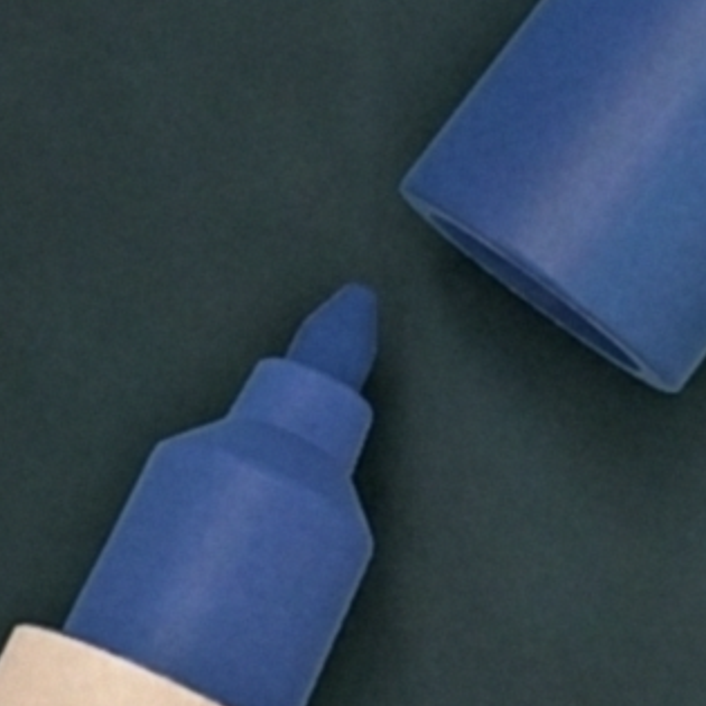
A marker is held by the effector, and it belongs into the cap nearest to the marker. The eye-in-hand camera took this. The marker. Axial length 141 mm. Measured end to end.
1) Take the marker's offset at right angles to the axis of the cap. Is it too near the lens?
No
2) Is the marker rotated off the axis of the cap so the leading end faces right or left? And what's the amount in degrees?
12° left
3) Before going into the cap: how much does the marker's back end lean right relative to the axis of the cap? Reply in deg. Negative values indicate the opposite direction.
12
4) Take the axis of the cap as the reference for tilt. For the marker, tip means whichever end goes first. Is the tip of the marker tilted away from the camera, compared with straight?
Yes
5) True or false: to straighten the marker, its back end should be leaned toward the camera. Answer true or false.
false
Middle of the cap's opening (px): (533, 291)
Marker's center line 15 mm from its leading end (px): (252, 522)
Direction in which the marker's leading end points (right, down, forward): [0.42, -0.86, 0.29]
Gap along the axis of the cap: 5.4 mm
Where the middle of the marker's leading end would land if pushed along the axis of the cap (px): (421, 211)
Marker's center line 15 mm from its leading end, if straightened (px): (204, 497)
